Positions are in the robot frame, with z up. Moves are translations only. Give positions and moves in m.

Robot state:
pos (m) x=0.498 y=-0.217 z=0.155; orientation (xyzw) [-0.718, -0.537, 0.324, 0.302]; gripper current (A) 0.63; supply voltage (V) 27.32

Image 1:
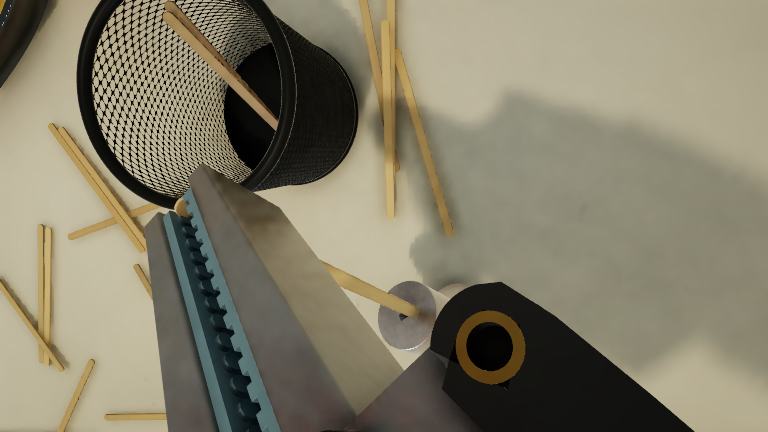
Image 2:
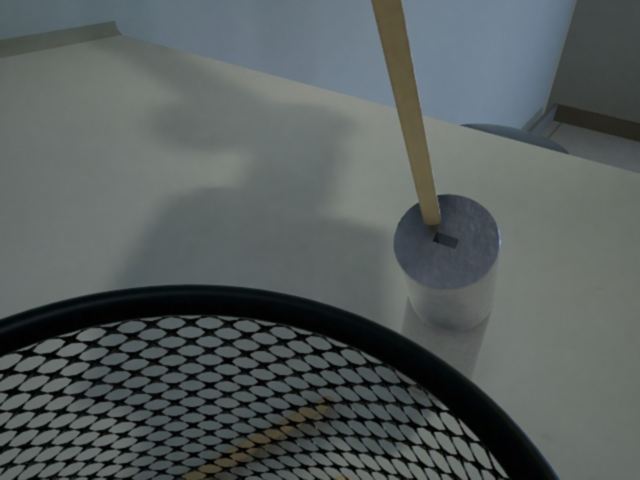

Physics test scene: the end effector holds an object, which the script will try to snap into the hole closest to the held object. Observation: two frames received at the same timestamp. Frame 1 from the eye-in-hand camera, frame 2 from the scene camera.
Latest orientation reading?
[-0.718, -0.537, 0.324, 0.302]
